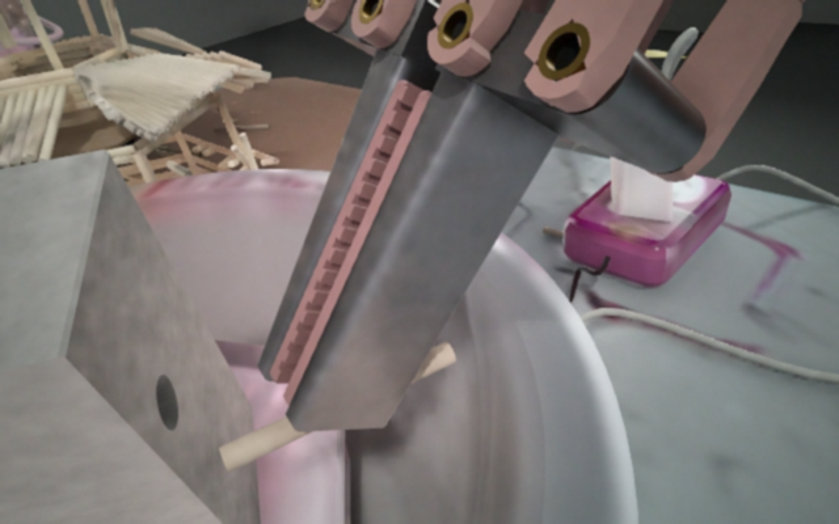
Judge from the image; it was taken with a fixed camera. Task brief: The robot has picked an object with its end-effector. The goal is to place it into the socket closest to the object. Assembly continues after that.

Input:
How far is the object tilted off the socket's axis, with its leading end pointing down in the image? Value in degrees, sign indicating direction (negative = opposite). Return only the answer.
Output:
+10
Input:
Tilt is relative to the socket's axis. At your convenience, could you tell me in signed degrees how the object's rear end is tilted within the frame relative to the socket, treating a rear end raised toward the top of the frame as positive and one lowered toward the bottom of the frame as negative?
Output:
+10°
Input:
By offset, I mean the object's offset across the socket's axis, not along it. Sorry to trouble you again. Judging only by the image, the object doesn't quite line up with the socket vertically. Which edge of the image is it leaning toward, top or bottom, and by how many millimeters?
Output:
Bottom, 12.5 mm
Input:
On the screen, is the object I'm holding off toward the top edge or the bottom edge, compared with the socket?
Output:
bottom
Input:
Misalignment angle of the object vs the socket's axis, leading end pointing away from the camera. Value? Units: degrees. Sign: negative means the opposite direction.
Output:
-10
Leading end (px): (224, 460)
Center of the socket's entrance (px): (167, 402)
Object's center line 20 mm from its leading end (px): (326, 410)
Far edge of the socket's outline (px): (177, 401)
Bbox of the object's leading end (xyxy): [219, 447, 229, 472]
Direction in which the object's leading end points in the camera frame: [-0.87, 0.35, -0.35]
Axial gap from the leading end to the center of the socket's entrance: 7.5 mm
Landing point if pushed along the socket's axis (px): (181, 472)
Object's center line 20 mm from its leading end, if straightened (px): (333, 429)
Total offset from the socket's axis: 12.6 mm
